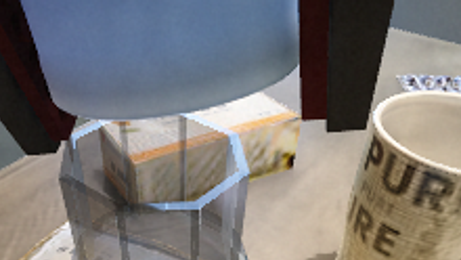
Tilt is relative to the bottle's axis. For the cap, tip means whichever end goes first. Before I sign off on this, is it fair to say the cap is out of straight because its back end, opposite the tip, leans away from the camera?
Yes
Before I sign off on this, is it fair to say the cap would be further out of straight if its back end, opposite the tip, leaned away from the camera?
Yes
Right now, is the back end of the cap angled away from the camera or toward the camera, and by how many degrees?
Away from the camera, 8 degrees
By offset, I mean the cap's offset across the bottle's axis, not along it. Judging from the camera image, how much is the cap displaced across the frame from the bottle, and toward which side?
3.4 mm toward the right
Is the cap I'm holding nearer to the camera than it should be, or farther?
It's farther than it should be.
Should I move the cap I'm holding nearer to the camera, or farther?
I should move it nearer.
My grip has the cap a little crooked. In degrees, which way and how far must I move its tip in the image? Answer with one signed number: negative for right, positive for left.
10°
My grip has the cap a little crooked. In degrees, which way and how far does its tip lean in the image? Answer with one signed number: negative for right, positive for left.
-10°
